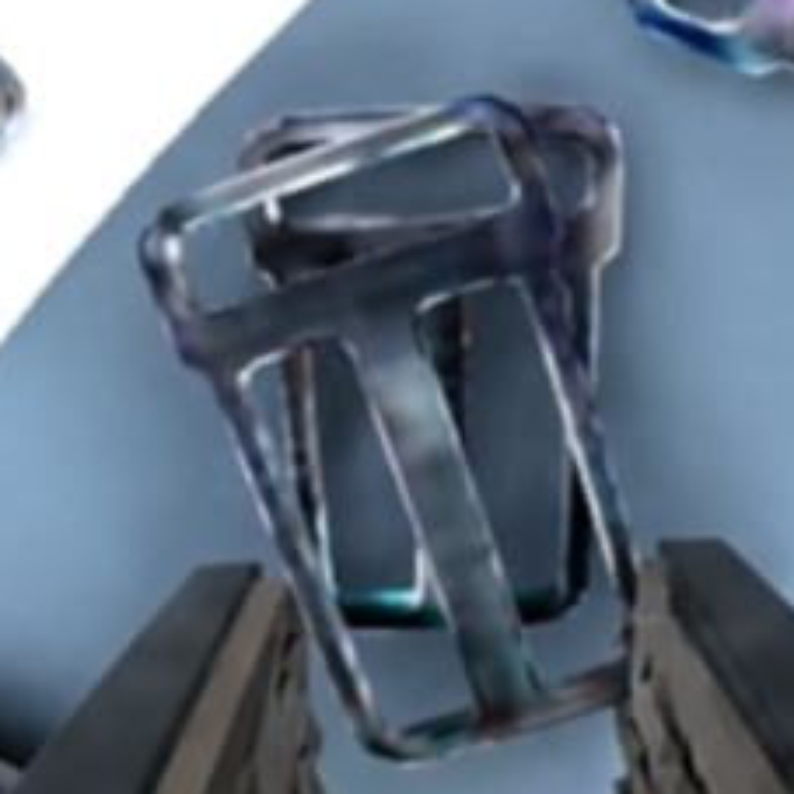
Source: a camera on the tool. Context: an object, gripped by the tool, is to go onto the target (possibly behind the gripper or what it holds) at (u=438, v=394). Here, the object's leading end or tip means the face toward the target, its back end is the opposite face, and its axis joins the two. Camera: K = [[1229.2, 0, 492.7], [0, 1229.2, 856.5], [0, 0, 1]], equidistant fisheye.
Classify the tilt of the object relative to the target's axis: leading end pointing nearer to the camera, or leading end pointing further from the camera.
further

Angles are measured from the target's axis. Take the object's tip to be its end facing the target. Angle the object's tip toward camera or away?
toward
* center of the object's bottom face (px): [425, 445]
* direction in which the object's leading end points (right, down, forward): [-0.04, -0.49, 0.87]
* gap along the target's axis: 7.2 mm
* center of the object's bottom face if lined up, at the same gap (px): [437, 443]
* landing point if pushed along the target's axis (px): [427, 396]
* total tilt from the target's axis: 14.9°
